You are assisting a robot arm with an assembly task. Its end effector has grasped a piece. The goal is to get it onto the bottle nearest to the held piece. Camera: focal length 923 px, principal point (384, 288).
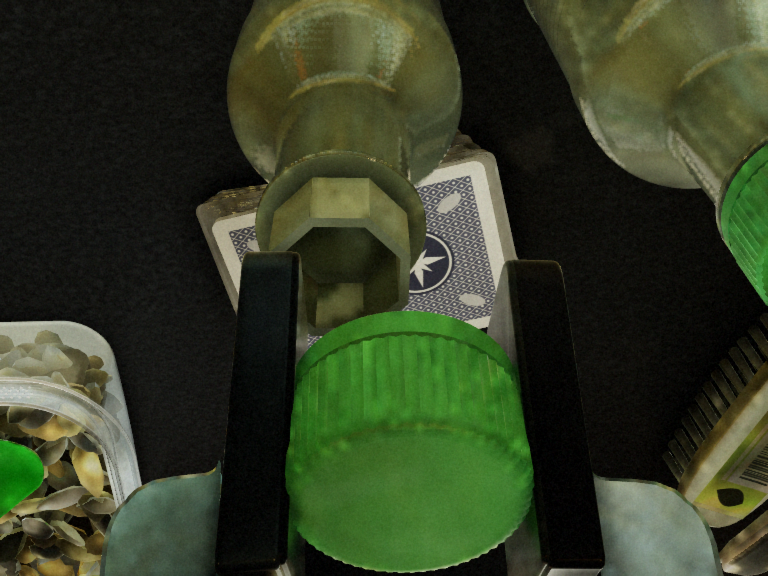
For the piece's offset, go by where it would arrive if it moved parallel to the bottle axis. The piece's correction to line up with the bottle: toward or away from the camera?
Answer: Away
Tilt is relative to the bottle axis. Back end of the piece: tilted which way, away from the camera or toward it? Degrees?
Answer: Away from the camera, 7°
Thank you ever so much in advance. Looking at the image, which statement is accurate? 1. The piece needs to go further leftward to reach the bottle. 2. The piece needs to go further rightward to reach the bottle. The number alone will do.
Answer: 1
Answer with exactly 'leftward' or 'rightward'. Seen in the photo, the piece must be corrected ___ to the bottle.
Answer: leftward
